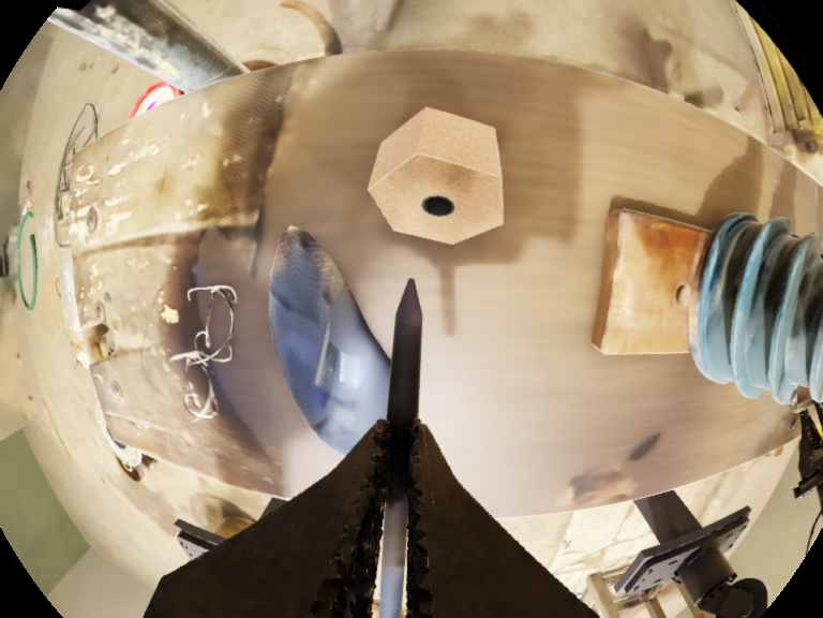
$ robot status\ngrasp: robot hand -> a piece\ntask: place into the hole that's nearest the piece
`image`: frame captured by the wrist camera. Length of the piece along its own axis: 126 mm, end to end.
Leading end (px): [411, 279]
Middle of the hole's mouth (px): [438, 206]
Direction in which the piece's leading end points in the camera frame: [0.06, -0.95, 0.30]
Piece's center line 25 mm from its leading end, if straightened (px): [400, 351]
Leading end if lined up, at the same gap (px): [429, 281]
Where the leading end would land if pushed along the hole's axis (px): [422, 204]
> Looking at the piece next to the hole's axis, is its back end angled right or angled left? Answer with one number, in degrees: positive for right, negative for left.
4
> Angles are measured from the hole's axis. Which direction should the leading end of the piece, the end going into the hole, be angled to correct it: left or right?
right
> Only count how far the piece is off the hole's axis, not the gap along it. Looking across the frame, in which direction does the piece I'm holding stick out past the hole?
To the left.
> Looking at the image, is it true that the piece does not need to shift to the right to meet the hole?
No
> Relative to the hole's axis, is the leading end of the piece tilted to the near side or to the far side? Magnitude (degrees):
3 degrees to the near side
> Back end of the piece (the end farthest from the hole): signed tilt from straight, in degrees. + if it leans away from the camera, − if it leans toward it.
3°
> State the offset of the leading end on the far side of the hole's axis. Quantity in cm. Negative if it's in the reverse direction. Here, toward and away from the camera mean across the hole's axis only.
0.03
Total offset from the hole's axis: 0.60 cm
